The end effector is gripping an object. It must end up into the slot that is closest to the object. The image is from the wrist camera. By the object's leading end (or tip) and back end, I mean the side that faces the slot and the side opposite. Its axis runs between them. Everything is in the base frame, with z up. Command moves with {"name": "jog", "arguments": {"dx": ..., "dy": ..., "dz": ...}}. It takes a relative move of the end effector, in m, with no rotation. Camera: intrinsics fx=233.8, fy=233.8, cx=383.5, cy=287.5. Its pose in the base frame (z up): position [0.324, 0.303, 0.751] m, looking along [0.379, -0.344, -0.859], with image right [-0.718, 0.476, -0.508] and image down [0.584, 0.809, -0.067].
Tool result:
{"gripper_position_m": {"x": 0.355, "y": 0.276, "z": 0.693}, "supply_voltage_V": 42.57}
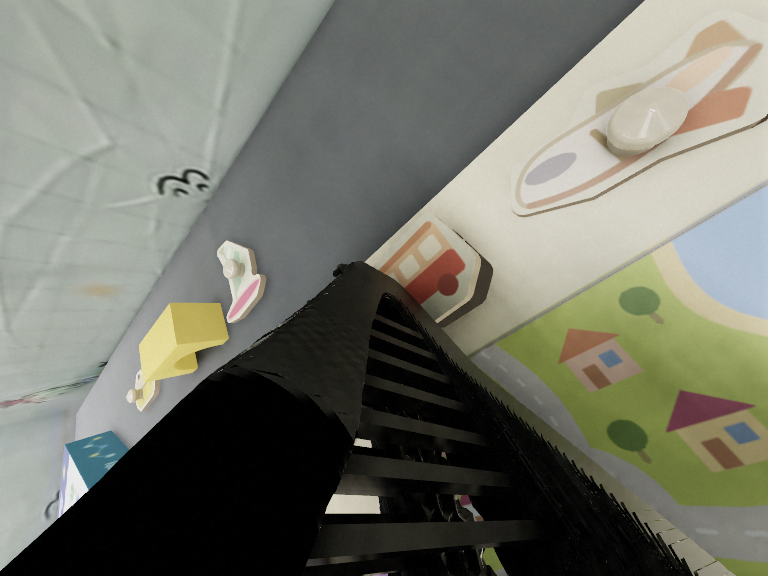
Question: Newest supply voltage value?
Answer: 42.57 V
